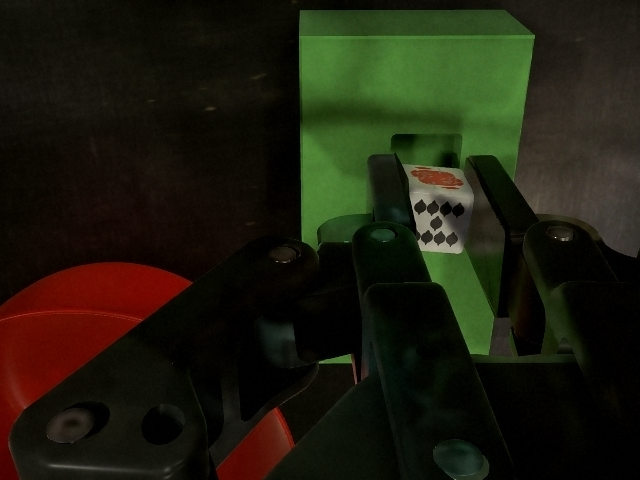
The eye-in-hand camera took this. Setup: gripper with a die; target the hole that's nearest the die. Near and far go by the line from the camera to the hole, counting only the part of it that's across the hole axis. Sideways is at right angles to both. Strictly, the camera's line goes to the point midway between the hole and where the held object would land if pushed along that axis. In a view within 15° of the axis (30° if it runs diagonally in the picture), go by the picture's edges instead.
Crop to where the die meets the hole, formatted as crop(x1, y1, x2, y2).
crop(340, 80, 500, 240)
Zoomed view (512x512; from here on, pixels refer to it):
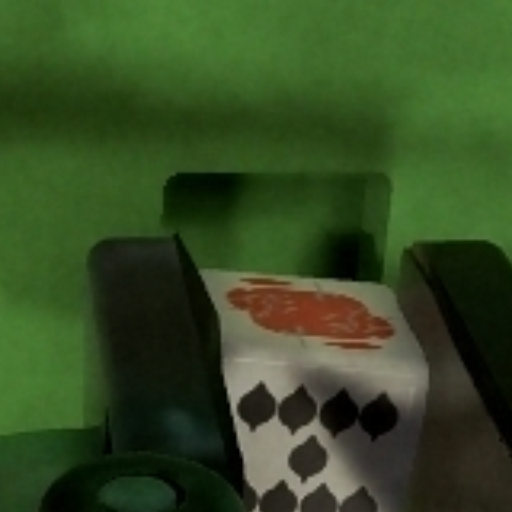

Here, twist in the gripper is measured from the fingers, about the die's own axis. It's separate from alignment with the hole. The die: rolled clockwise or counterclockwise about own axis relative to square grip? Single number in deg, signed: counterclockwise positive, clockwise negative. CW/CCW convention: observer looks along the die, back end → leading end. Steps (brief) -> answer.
Across its leading end, its midline runs from (171,357) to (374,373)
Square in the fingers, that would run from (170,365) to (375,365)
So it's rolled about 5° clockwise
Answer: -5

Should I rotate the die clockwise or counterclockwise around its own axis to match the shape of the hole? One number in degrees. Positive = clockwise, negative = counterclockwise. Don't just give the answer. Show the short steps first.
Across its leading end, its midline runs from (171,357) to (374,373)
Matched to the hole, that would run from (170,366) to (375,364)
So it's rolled about 6° clockwise
Answer: -6

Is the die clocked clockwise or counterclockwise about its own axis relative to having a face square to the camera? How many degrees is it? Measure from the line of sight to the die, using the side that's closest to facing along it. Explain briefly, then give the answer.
Across its leading end, its midline runs from (171,357) to (374,373)
Square to the camera, that would run from (175,400) to (372,330)
So it's rolled about 27° clockwise
Answer: 27° clockwise

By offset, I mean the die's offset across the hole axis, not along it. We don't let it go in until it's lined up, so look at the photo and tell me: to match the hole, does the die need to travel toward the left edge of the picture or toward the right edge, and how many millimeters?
Toward the right edge, 2.0 mm

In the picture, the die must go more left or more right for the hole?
More right

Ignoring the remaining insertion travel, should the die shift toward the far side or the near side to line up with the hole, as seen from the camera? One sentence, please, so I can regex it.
It should shift toward the near side.

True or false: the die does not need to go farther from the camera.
True

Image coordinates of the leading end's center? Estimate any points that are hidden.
(273,365)

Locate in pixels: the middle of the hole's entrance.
(269,278)

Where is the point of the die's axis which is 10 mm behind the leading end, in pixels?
(293,422)

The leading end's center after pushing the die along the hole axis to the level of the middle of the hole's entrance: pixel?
(252,305)

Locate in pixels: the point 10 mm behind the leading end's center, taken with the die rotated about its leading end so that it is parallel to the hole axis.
(292,423)
